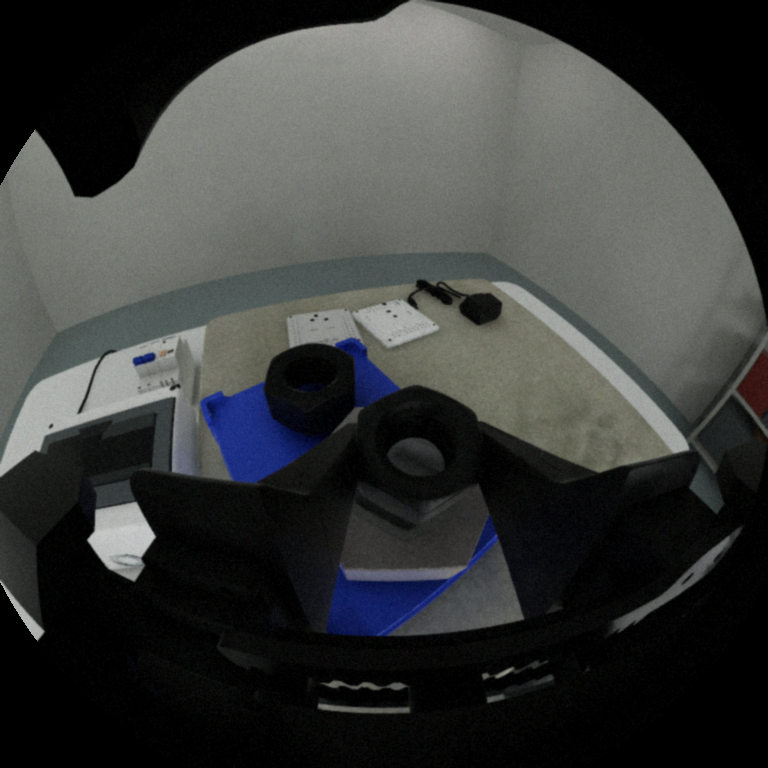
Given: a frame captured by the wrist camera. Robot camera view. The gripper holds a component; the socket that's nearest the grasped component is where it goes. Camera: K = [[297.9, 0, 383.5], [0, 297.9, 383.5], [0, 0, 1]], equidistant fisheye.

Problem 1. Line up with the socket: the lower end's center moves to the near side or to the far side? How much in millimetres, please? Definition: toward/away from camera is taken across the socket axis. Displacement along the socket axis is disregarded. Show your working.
Lower end at [413, 467], socket at [404, 478]
Gap along the axis ≈ 18.9 mm
Pushed straight in, it lands at [407, 488]
Its miss has a component of 8.3 px to the near side
Scale that way ≈ 1.91 px/mm
Offset = 8.3 / 1.91 = 4.3 mm
Answer: 4.3 mm to the far side

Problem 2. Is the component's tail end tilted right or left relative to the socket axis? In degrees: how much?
1° left

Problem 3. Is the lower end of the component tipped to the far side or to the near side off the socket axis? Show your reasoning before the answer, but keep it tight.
If it were straight, the component would be seen about 31° from end-on
It's seen about 20° from end-on
Its tail end leans 31 - 20 = 11° to the near side, so its lower end points to the far side
Answer: Far side

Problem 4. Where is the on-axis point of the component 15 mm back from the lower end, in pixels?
[417, 453]

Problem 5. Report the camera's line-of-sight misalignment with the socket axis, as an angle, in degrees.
29

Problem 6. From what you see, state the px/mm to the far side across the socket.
1.9

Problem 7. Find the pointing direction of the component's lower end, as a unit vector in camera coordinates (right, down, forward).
[0.00, 0.58, 0.81]

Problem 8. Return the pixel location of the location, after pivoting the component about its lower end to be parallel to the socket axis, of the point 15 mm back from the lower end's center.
[420, 447]
